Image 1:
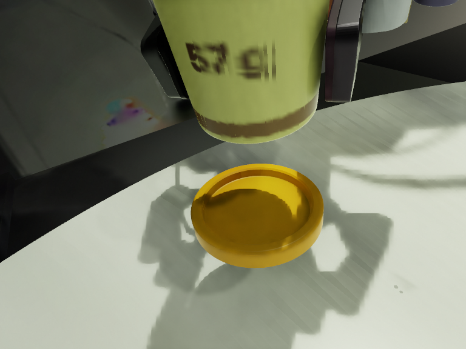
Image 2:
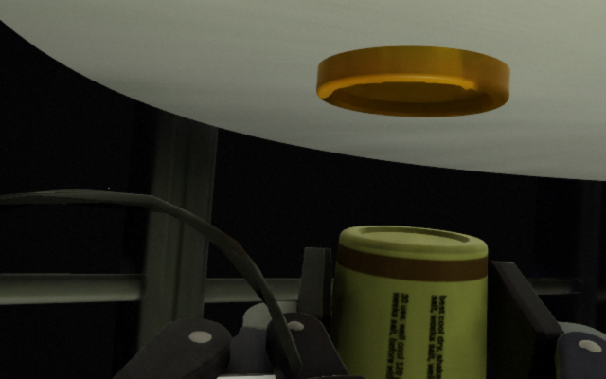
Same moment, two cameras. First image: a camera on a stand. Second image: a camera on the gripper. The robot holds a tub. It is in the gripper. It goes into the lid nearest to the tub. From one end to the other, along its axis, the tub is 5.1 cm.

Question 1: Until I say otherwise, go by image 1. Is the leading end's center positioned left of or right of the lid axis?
right
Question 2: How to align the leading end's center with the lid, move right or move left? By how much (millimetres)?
left, 3.4 mm
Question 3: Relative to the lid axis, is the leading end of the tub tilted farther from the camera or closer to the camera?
farther
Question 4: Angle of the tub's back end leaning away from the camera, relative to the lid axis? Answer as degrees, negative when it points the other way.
-7
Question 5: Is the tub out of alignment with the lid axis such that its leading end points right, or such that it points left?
right
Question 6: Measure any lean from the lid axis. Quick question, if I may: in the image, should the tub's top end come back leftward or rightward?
It should come back 2° rightward.
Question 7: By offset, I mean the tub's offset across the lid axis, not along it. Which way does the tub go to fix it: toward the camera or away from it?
Toward the camera, 3.1 mm.
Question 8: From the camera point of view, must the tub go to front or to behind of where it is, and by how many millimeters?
To front, 3.1 mm
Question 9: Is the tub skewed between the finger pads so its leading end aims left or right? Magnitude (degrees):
left, 1°
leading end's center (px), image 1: (256, 109)
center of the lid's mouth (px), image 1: (255, 200)
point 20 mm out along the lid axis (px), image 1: (250, 157)
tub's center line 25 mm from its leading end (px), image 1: (246, 27)
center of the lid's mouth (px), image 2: (410, 99)
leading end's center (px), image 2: (412, 234)
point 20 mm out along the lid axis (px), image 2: (405, 174)
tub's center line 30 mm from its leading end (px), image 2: (405, 348)
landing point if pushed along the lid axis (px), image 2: (420, 97)
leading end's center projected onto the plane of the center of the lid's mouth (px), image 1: (263, 194)
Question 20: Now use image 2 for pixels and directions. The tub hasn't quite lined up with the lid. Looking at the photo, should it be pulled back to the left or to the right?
It should be pulled back to the left.
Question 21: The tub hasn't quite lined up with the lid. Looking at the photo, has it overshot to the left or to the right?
It has overshot to the right.
